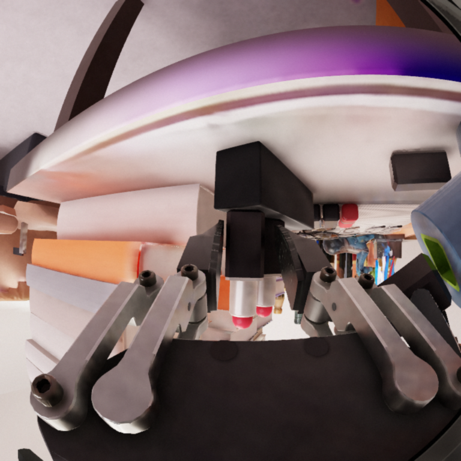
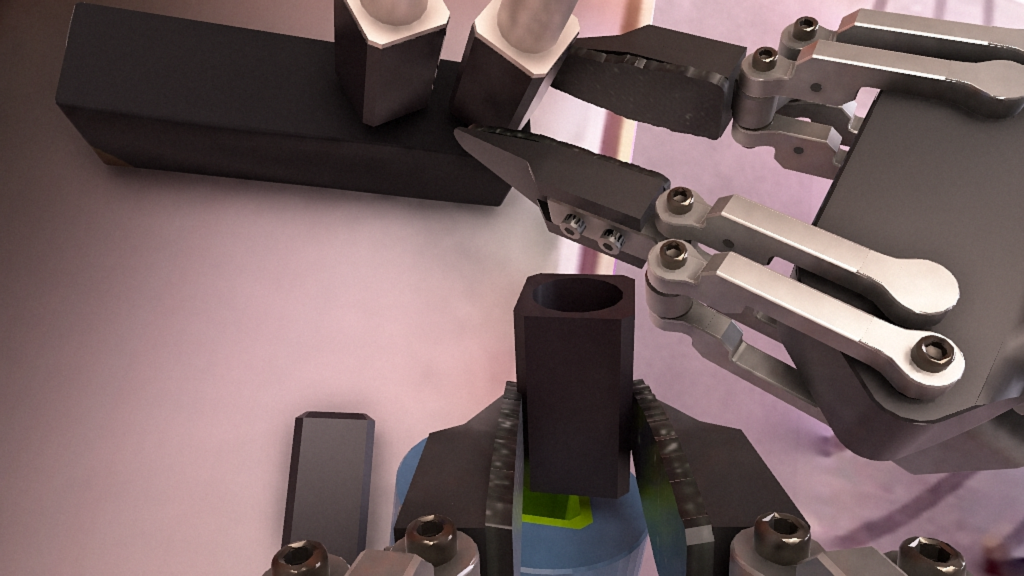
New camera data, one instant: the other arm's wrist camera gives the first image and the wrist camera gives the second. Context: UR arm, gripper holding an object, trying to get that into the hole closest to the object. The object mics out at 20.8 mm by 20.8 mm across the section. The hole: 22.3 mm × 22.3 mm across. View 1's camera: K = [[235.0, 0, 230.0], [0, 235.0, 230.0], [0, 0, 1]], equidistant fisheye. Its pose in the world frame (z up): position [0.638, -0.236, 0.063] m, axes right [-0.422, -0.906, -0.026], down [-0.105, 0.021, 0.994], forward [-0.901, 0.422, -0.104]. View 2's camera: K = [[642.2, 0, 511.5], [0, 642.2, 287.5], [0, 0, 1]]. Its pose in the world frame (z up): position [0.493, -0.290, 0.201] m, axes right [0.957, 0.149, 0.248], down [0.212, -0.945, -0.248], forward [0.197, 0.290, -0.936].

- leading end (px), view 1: (440, 275)
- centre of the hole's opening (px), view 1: (440, 261)
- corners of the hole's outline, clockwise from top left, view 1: (422, 237), (439, 244), (457, 288), (439, 274)
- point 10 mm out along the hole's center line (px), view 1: (423, 273)
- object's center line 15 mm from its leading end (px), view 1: (412, 296)
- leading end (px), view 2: (577, 469)
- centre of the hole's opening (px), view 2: (524, 482)
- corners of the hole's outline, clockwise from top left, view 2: (476, 447), (573, 461), (581, 522), (466, 506)
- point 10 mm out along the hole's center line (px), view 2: (531, 439)
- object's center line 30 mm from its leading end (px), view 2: (577, 337)
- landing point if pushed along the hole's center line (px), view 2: (573, 491)
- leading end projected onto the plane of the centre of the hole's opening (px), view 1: (449, 268)
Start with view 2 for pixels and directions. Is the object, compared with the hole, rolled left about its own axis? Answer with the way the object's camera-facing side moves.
yes
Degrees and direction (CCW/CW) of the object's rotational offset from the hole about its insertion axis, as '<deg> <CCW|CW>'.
8 CW
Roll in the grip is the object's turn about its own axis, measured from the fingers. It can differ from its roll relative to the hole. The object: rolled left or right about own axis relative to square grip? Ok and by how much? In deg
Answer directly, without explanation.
left, 8°
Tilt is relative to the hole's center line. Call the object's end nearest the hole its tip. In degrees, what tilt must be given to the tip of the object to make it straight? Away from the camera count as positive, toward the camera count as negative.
-8°
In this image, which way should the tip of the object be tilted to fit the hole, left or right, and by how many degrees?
Left, 9 degrees
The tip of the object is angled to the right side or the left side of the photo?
It is angled to the right side.
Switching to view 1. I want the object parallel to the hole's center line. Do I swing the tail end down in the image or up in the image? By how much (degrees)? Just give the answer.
up, 1°
